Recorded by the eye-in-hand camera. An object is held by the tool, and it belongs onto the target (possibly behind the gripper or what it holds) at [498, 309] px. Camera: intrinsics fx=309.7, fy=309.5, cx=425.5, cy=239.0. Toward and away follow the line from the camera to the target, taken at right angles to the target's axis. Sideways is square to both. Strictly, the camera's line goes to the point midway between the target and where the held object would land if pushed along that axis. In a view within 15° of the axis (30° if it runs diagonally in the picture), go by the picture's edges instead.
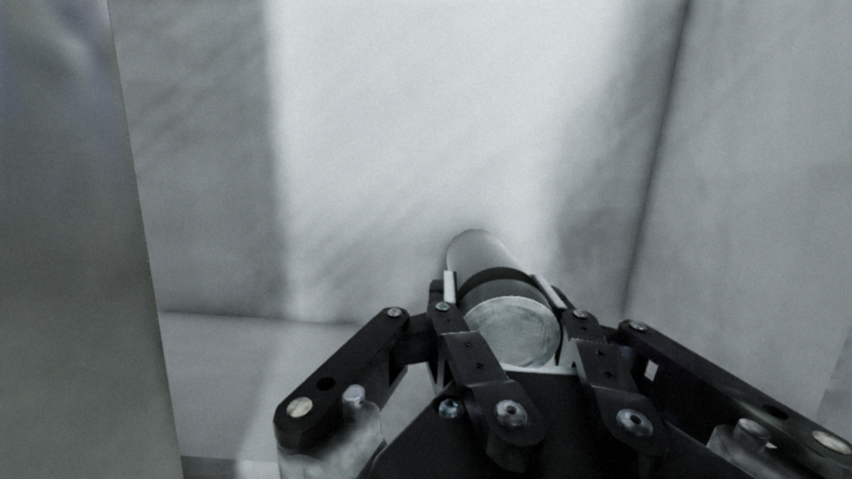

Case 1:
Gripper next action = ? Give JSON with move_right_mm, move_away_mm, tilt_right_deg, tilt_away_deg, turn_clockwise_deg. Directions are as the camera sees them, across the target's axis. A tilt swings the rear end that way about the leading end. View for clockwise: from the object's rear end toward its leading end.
{"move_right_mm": 0.2, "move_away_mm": -2.3, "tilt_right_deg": 6, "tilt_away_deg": -9, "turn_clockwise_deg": 0}
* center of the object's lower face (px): [502, 319]
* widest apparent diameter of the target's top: 92 px
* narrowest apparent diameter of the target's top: 82 px
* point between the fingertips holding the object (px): [489, 287]
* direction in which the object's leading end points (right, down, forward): [0.06, -0.40, 0.92]
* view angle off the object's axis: 39°
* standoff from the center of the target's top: 4.8 mm
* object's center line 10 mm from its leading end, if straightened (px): [507, 331]
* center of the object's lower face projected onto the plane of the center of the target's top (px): [499, 314]
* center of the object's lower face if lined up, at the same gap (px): [500, 314]
